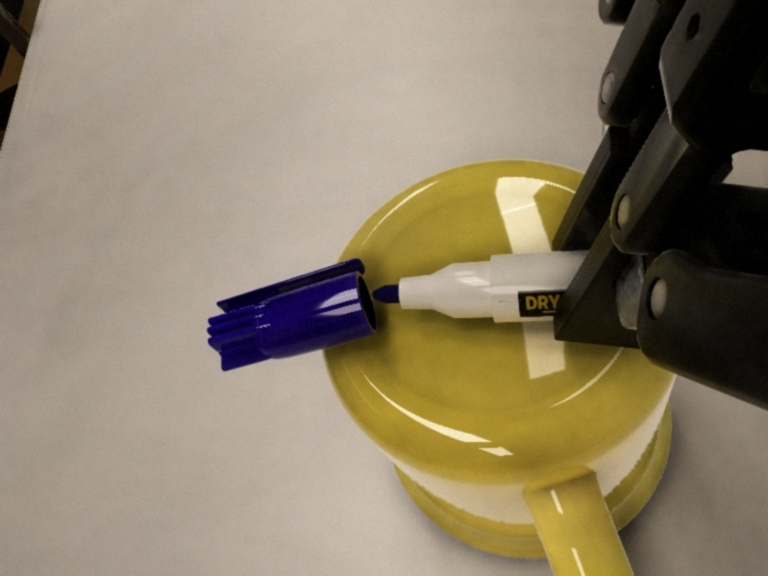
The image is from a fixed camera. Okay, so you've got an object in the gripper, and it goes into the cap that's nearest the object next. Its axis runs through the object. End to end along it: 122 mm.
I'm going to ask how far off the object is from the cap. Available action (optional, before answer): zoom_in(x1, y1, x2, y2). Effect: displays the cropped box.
zoom_in(310, 260, 470, 420)
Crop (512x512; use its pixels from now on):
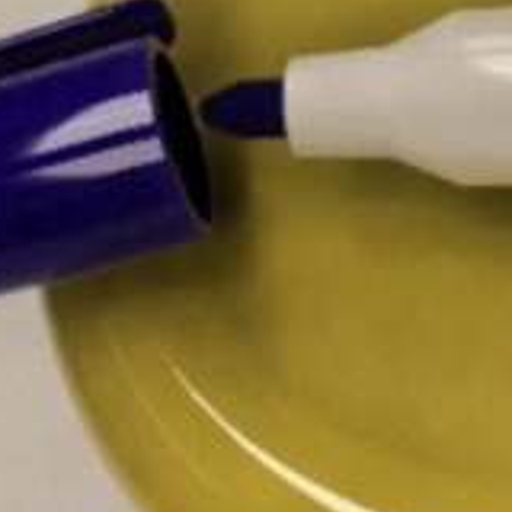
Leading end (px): (197, 112)

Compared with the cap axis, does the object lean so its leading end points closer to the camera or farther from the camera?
Farther

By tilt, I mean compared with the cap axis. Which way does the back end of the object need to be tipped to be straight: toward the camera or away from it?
The back end needs to be tipped away from the camera.
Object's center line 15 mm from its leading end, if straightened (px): (393, 56)
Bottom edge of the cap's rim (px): (207, 223)

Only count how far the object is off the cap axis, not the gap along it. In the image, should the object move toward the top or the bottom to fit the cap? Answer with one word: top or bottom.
bottom

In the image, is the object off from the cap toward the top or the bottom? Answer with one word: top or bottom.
top

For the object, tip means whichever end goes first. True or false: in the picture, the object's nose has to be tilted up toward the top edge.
False

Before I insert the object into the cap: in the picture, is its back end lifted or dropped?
Dropped
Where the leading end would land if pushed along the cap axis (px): (179, 117)
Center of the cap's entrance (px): (183, 136)
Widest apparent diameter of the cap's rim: 179 px
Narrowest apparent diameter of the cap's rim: 32 px
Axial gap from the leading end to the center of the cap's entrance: 1.4 mm
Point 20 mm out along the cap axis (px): (446, 62)
